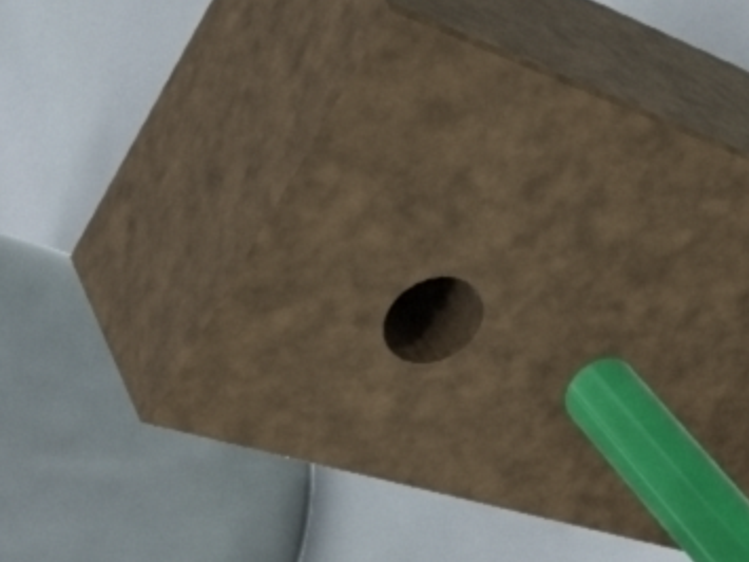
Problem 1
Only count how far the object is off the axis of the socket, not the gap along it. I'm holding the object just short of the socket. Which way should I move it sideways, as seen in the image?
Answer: Left.
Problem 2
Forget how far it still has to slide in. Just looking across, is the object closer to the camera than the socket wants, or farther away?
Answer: closer
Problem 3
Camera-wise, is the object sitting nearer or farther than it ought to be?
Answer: nearer
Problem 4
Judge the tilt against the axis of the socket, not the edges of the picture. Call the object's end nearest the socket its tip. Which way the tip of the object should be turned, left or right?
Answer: It should be turned to the right.
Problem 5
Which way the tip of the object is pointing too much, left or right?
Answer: It points too much to the left.
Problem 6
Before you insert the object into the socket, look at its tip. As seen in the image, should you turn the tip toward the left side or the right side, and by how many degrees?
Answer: The right side, 5 degrees
